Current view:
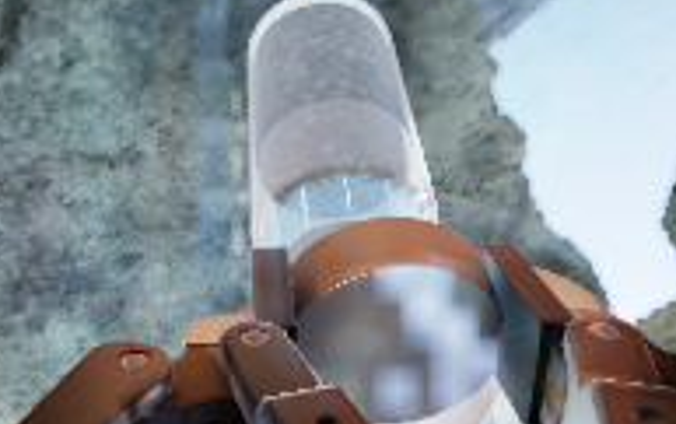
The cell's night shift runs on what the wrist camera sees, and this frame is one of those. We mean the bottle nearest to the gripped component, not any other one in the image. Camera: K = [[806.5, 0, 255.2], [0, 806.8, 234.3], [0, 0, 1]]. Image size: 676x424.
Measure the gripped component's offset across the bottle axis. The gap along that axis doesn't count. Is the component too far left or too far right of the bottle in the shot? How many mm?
Right, 5.8 mm

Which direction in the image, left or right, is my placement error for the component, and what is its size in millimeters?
Right, 5.8 mm

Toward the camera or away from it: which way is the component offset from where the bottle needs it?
Toward

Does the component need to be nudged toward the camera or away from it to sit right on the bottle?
Away from it

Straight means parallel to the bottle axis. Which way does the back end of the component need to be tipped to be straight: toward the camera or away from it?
The back end needs to be tipped away from the camera.

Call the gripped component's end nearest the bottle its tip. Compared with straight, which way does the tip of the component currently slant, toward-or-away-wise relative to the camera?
Away from the camera
